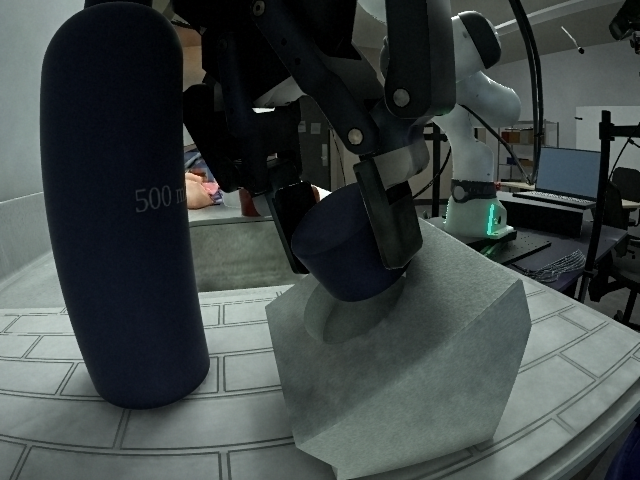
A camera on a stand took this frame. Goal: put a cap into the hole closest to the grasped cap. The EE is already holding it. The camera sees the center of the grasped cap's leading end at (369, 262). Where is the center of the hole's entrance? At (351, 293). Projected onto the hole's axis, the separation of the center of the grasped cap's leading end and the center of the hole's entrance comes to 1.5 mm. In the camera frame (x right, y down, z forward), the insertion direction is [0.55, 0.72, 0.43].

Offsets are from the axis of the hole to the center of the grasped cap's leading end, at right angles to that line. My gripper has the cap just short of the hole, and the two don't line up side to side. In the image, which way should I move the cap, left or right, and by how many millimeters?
Left, 13.4 mm

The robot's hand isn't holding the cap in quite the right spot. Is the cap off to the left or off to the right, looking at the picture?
It's off to the right.

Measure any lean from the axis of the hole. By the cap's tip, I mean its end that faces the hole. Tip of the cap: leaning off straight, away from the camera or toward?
Away

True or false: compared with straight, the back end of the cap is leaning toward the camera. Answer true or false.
true

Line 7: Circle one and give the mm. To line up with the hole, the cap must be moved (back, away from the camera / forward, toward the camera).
Forward, toward the camera, 8.5 mm
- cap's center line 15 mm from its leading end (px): (351, 237)
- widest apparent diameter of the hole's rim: 117 px
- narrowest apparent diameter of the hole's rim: 70 px
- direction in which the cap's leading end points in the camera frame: [0.56, 0.68, 0.47]
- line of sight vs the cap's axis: 53 degrees
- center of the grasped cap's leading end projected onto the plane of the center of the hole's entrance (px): (370, 264)
